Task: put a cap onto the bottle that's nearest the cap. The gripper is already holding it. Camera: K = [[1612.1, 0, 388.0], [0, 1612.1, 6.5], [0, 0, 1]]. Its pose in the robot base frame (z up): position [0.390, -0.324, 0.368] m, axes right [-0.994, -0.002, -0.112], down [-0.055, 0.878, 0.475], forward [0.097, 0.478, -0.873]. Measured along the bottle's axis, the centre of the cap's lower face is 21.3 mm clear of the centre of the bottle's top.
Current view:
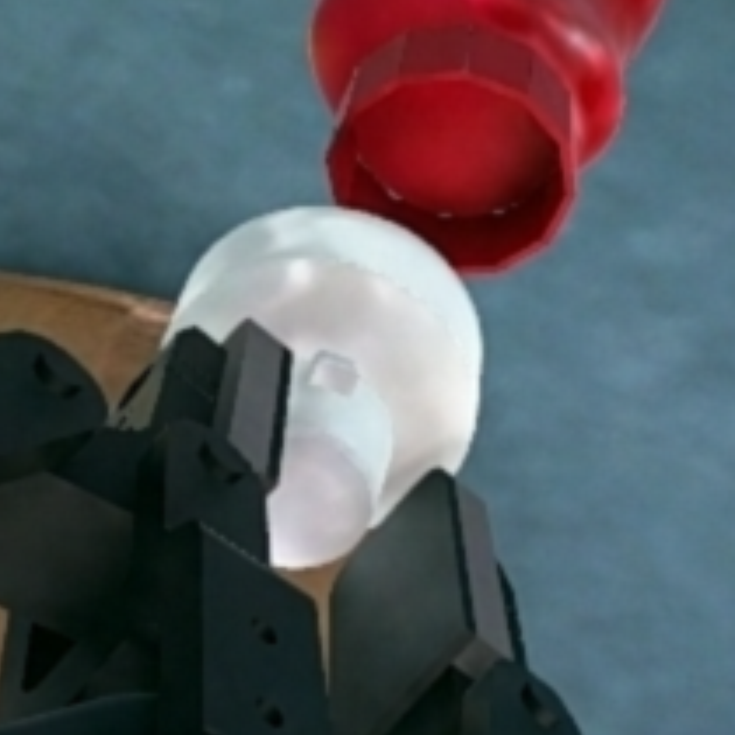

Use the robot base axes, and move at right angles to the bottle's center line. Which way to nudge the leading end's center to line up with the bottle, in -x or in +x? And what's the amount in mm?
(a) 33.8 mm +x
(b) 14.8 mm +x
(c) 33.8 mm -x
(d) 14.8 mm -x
d

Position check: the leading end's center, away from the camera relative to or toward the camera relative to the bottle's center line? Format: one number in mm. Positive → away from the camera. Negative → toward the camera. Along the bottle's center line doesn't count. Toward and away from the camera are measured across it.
15.3

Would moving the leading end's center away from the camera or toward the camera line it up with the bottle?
Toward

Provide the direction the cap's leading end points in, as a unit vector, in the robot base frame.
[0.01, 0.13, -0.99]

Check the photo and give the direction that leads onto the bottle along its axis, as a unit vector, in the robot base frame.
[0.00, 0.00, -1.00]

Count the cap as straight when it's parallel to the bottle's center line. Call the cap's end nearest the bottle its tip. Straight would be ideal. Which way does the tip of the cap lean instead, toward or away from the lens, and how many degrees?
Away from the lens, 7.3°

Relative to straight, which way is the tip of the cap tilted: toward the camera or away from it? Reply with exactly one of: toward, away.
away

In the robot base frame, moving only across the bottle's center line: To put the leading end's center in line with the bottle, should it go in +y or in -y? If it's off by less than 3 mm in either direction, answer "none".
-y

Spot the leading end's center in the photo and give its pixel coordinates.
x=328, y=340

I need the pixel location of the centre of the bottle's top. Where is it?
x=450, y=178

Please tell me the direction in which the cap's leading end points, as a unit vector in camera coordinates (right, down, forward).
[0.10, -0.36, 0.93]

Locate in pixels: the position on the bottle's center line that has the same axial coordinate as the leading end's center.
x=438, y=269

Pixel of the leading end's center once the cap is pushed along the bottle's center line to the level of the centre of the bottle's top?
x=349, y=246

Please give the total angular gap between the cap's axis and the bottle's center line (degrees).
7.3
